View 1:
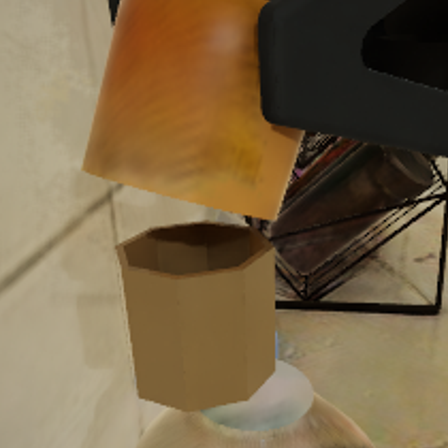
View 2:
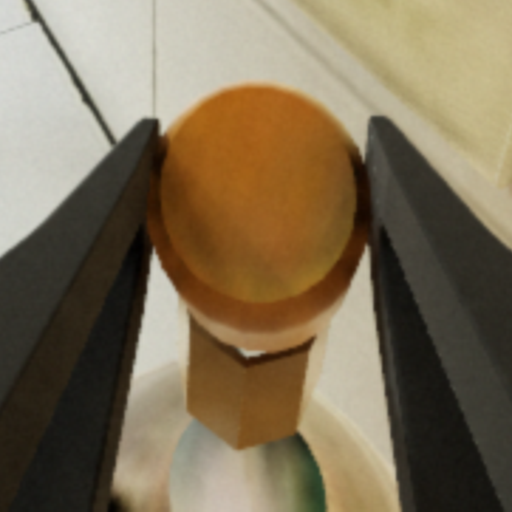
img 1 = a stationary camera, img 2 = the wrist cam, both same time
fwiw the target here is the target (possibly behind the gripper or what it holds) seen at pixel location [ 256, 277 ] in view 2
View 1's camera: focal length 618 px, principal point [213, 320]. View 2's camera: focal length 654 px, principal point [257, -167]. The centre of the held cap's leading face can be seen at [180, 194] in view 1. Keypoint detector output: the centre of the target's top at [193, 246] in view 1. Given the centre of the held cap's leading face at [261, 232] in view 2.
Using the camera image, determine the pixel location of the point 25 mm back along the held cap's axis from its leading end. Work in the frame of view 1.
[217, 38]

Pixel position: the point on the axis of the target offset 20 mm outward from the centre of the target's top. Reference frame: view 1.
[184, 130]

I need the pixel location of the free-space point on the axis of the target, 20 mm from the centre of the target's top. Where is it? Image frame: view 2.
[264, 202]

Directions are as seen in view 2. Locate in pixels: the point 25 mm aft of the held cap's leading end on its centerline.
[267, 191]

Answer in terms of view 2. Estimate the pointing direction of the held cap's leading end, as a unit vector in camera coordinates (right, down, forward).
[-0.03, 0.69, 0.73]

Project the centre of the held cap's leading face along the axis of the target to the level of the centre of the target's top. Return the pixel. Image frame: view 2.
[257, 267]

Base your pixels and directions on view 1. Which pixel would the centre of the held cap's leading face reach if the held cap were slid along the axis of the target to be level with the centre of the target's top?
[184, 249]

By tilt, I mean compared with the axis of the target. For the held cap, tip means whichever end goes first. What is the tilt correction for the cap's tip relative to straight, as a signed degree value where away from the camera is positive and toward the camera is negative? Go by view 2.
-22.5°

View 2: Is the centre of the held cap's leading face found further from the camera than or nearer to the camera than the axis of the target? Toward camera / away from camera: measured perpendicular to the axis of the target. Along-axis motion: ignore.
further

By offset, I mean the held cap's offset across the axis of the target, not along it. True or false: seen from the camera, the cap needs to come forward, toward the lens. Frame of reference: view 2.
True

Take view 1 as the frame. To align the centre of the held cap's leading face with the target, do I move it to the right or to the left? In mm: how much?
right, 1.5 mm
